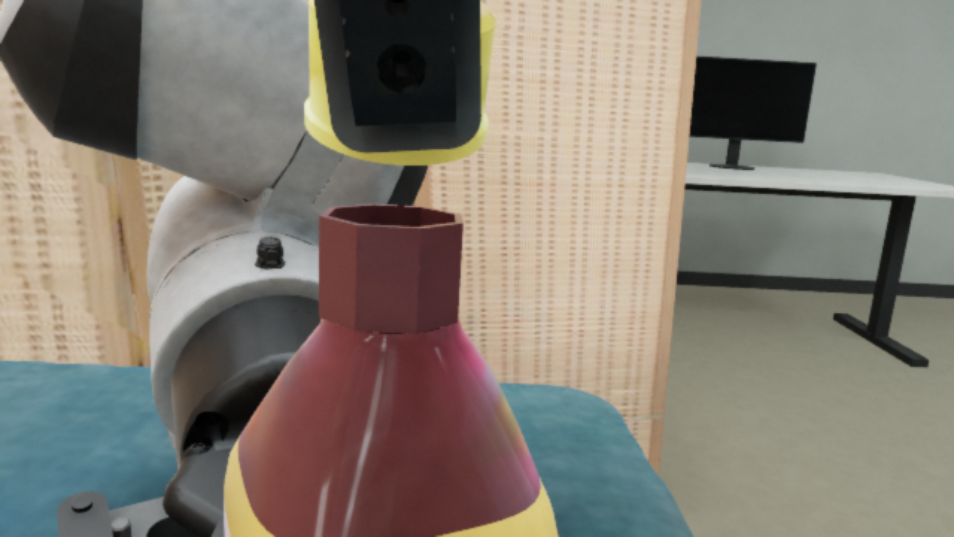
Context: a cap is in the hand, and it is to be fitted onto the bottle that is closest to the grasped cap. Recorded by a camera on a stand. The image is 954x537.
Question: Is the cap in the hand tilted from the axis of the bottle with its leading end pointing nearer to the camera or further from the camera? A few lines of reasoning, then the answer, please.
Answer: If it were straight, the cap would be seen about 88° from end-on
It's seen about 67° from end-on
Its top leans 88 - 67 = 21° nearer to the camera, so its leading end points further from the camera
Answer: Further
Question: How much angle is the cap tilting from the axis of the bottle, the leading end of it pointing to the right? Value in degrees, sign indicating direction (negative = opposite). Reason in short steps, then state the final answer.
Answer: Leading end at (396, 127)
10 mm back along its center line: (400, 73)
If it were straight, that would be at (398, 70)
The difference has a component of 2.0 px to the right
At about 5.73 px/mm, that's 2.0 / 5.73 = 0.3 mm
Its top leans asin(0.3 / 10) = 2° that way, so its leading end points to the left
Answer: -2
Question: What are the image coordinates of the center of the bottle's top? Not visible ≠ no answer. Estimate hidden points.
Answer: (394, 214)
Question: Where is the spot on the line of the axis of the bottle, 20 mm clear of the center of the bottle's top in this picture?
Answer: (397, 105)
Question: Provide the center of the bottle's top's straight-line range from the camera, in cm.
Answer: 13.2 cm
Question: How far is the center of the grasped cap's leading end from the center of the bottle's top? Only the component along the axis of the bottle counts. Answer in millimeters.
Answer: 16.1 mm
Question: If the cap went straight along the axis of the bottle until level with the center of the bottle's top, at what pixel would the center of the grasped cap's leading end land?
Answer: (394, 215)
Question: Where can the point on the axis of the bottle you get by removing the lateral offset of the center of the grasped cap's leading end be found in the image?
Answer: (396, 127)
